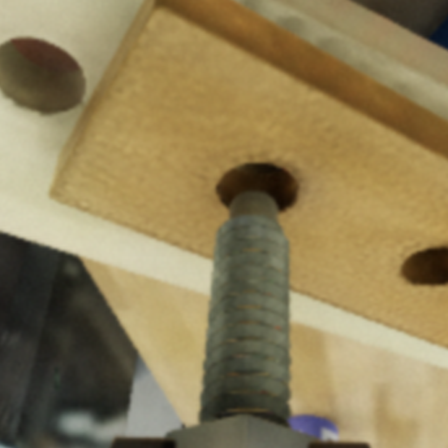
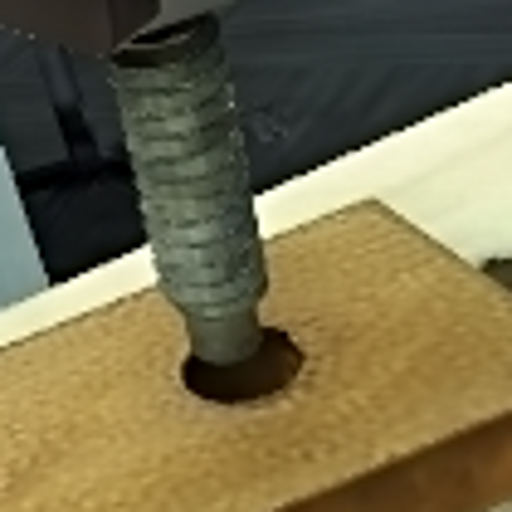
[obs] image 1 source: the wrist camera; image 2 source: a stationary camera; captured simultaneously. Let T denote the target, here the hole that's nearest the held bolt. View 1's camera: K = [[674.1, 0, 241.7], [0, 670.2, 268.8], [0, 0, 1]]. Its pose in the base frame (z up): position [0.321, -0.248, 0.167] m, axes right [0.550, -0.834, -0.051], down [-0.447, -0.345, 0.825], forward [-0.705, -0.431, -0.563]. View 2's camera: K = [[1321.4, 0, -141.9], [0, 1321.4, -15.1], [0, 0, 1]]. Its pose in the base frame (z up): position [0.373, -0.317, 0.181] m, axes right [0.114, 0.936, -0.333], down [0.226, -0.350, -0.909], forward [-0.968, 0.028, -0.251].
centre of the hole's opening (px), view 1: (258, 191)
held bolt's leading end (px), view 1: (253, 206)
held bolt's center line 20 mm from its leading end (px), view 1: (249, 309)
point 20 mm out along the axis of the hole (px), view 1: (253, 302)
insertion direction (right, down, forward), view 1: [0.05, -0.83, 0.56]
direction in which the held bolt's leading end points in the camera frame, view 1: [0.04, -0.75, 0.66]
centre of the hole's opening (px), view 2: (241, 363)
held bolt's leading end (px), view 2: (225, 343)
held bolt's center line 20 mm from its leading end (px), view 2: (191, 180)
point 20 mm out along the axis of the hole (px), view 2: (188, 194)
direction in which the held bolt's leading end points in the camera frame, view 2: [0.27, 0.90, 0.35]
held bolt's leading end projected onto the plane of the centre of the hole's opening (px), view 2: (229, 355)
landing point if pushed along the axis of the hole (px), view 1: (254, 199)

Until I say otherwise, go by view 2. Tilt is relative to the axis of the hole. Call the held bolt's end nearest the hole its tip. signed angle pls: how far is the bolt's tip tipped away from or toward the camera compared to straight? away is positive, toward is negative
+5°

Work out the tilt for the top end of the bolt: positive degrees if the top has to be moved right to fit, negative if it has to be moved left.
-4°

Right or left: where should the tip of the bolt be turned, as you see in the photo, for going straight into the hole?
right

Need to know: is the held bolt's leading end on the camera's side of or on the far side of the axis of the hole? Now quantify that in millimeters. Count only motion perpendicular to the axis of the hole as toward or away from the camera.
1.7 mm to the far side

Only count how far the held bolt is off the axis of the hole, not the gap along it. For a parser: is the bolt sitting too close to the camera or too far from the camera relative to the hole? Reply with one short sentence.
It is too far from the camera.

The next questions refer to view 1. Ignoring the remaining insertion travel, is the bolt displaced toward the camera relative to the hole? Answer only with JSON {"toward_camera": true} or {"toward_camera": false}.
{"toward_camera": false}
